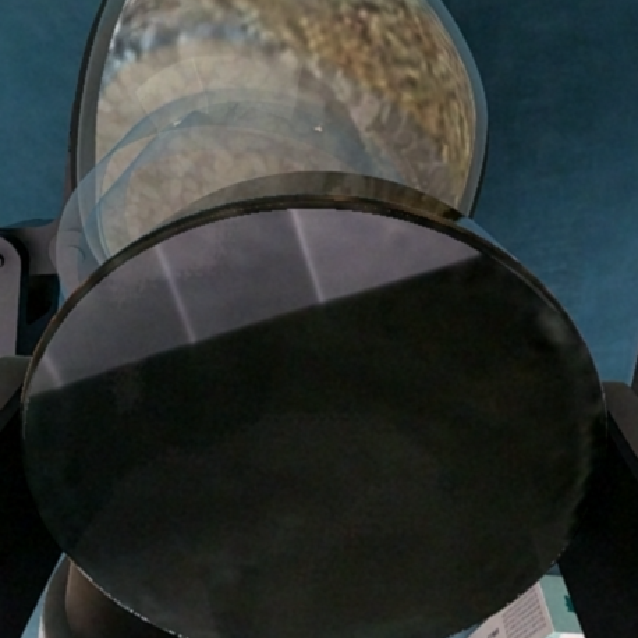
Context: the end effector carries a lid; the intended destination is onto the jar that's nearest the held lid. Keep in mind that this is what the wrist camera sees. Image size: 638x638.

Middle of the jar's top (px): (250, 313)
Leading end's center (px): (325, 407)
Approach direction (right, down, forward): [0.00, -0.68, 0.74]
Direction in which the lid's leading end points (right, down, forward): [-0.03, -0.44, 0.90]
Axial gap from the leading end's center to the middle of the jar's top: 18 mm
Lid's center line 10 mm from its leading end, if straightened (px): (321, 466)
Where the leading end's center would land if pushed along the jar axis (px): (329, 328)

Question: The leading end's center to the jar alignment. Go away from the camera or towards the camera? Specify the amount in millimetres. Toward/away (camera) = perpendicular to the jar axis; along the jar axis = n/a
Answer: 1 mm towards

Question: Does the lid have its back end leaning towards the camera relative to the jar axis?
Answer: Yes
